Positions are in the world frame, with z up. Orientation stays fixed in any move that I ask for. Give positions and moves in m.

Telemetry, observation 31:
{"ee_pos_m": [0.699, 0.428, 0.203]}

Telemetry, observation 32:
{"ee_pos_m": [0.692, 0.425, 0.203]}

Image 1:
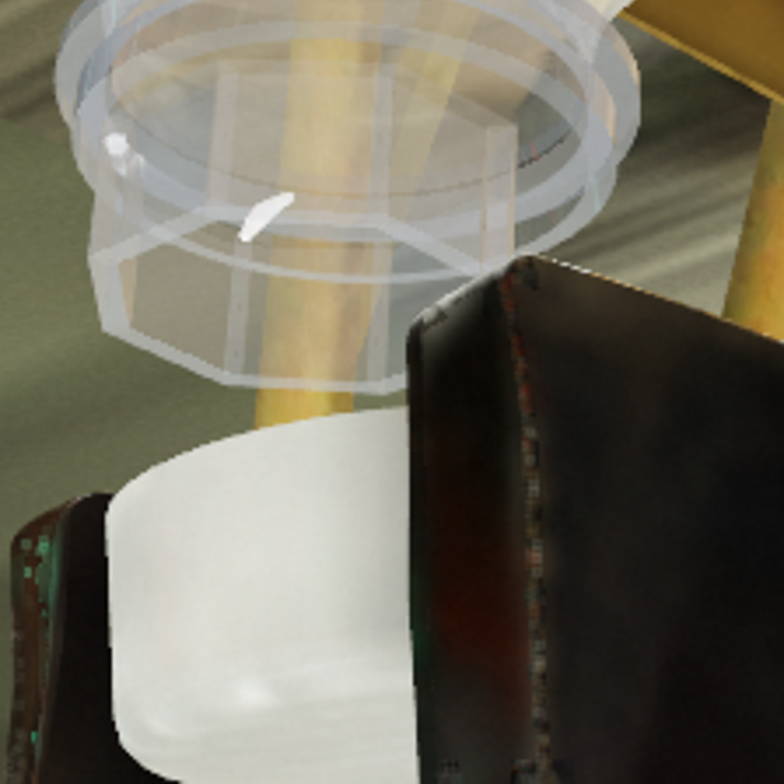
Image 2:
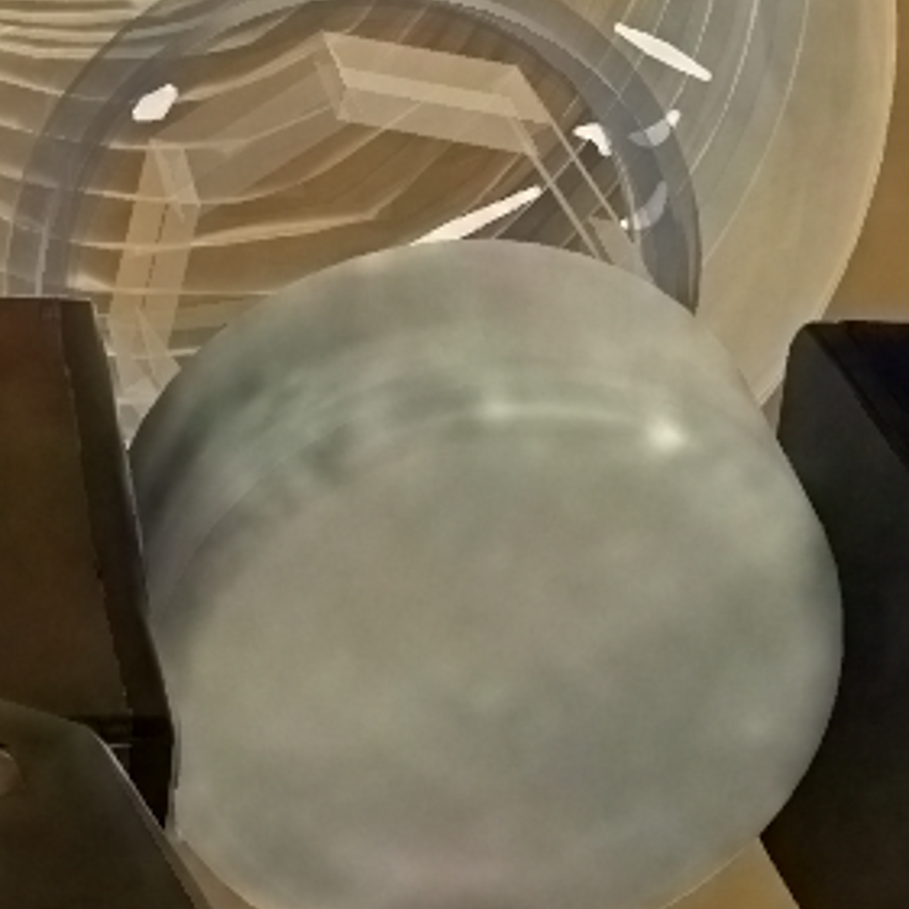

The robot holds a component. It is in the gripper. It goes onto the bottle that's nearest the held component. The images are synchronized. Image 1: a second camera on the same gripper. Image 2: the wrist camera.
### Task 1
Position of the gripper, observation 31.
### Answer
[0.699, 0.428, 0.203]
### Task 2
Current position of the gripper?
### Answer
[0.692, 0.425, 0.203]
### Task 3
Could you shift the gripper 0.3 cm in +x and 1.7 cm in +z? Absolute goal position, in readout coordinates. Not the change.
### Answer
[0.695, 0.425, 0.220]
